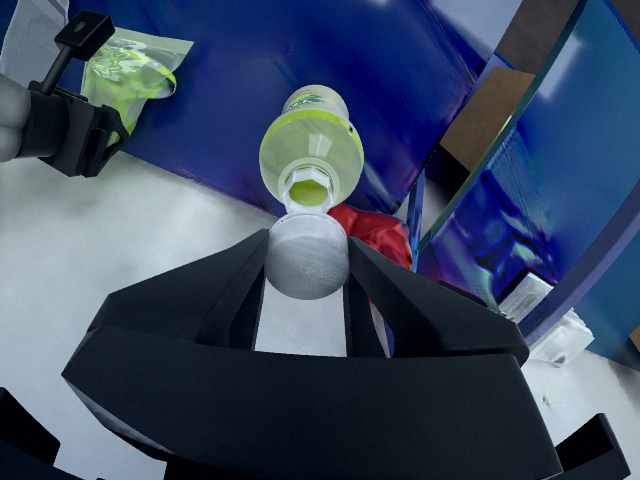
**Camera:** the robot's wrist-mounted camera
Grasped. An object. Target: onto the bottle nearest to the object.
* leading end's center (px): [307, 244]

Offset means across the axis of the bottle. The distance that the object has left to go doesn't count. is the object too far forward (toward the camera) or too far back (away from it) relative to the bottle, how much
too far back, 2.1 mm
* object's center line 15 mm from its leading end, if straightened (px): [306, 268]
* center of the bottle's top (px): [308, 199]
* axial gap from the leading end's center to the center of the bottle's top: 34.3 mm
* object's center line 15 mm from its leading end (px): [306, 269]
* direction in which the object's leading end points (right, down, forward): [0.00, -0.56, 0.83]
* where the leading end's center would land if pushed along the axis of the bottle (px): [309, 203]
